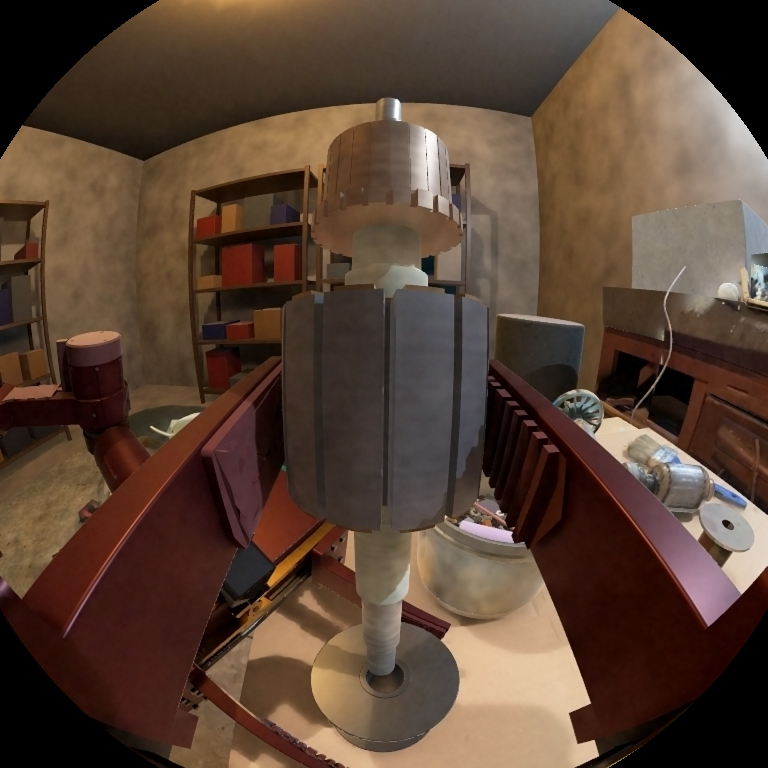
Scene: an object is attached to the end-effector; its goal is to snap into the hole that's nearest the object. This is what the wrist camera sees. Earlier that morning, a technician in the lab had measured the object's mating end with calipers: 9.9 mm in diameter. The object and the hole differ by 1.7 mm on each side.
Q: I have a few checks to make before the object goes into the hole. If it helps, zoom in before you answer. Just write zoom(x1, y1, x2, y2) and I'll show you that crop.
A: zoom(320, 630, 420, 730)
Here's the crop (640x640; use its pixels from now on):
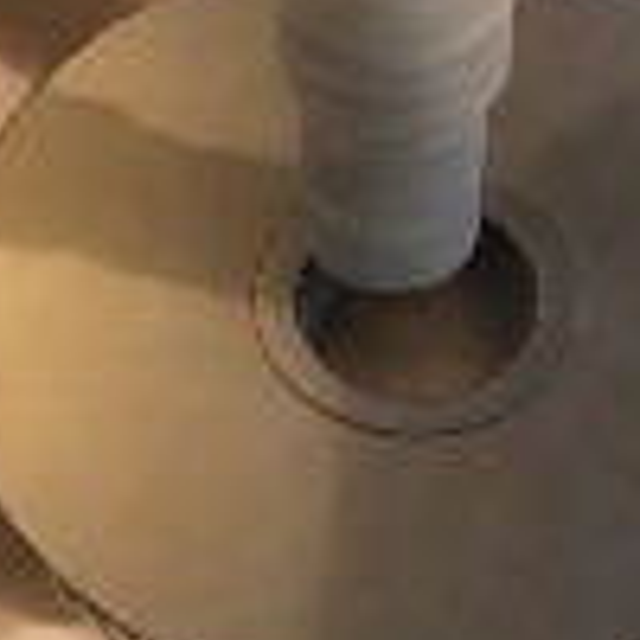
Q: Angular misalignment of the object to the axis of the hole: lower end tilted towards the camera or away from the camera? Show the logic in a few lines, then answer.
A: If it were straight, the object would be seen about 20° from end-on
It's seen about 32° from end-on
Its back end leans 32 - 20 = 12° away from the camera, so its lower end points towards the camera
=> towards
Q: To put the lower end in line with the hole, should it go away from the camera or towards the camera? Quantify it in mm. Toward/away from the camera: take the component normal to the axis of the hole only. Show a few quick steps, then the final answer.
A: Lower end at (390, 234), hole at (417, 298)
Gap along the axis ≈ 2.9 mm
Pushed straight in, it lands at (390, 248)
Its miss has a component of 49.1 px away from the camera
Scale that way ≈ 14.12 px/mm
Offset = 49.1 / 14.12 = 3.5 mm
=> towards, 3.5 mm
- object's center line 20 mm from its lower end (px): (393, 47)
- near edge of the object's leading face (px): (387, 299)
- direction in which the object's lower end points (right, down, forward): [-0.01, 1.00, 0.08]
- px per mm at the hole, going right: 17.5
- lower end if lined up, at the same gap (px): (418, 284)
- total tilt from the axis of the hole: 12 degrees
